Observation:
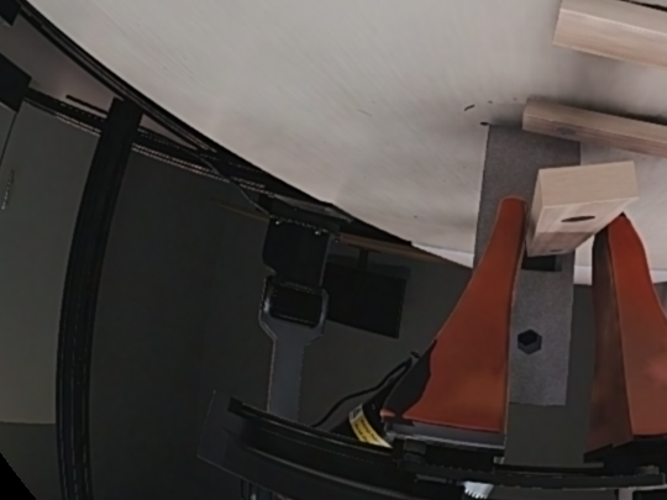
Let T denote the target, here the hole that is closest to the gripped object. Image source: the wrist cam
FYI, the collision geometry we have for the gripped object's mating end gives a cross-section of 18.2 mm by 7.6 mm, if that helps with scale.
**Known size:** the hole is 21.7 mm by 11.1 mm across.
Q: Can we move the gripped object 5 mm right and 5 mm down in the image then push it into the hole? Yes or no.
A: No. That move goes the wrong way. Roll the gripped object 10° clockwise, as seen from its rear end. Shift the gripped object 5 mm left and 5 mm down in the image. Then slide it straight in.

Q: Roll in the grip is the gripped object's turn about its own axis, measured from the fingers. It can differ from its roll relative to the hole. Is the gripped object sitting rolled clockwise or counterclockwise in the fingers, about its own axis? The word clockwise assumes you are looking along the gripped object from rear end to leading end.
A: counterclockwise

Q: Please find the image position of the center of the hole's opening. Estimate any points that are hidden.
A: (536, 257)

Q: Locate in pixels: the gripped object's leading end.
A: (548, 246)

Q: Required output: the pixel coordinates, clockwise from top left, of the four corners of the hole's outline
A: (510, 242), (563, 246), (561, 272), (508, 268)

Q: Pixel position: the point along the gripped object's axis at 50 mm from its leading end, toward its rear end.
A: (559, 229)

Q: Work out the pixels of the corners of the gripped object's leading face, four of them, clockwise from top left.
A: (525, 239), (569, 235), (571, 252), (527, 256)

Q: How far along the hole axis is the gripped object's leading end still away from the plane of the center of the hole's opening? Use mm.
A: Can't tell exactly when looking along the axis: about 0 to 15 mm. A look from the side would settle it.

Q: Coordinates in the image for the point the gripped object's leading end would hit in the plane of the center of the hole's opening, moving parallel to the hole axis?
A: (548, 246)

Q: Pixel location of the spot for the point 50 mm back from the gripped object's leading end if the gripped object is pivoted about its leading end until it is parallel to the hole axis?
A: (562, 231)
